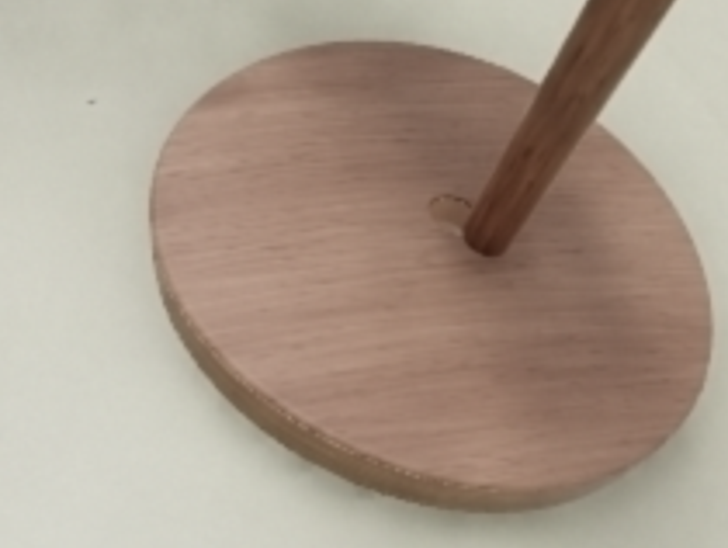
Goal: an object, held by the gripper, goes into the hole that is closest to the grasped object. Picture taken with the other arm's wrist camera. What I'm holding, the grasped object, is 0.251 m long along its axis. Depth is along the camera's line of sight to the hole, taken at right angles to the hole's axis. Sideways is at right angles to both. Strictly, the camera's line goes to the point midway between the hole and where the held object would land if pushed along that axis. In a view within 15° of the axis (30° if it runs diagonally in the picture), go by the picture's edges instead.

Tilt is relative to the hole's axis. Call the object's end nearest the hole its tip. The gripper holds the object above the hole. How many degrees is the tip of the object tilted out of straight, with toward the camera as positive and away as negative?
-4°
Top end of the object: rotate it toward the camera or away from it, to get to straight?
Away
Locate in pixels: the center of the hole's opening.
(455, 214)
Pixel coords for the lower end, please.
(484, 238)
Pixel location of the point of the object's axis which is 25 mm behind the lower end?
(522, 176)
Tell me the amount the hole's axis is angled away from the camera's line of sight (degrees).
45
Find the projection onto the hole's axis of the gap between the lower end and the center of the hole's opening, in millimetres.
1.5
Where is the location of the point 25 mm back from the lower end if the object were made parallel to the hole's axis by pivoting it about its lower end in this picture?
(518, 169)
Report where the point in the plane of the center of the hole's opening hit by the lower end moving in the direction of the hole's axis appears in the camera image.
(483, 241)
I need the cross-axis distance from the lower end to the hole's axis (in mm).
9.7
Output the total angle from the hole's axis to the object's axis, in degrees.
5
